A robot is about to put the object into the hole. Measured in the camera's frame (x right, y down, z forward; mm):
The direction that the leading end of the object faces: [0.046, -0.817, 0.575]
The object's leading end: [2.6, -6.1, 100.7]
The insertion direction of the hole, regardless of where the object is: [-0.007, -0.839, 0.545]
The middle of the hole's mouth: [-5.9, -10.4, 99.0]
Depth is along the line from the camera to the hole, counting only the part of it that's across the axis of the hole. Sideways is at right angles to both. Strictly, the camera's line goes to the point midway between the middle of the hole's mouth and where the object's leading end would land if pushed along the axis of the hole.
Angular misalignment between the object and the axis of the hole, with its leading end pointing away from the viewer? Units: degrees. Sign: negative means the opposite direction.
2
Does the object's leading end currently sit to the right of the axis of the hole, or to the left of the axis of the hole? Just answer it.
Right
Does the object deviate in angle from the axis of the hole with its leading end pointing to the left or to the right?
Right
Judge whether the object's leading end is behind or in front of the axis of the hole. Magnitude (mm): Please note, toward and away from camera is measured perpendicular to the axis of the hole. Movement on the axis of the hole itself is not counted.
Behind, 4 mm
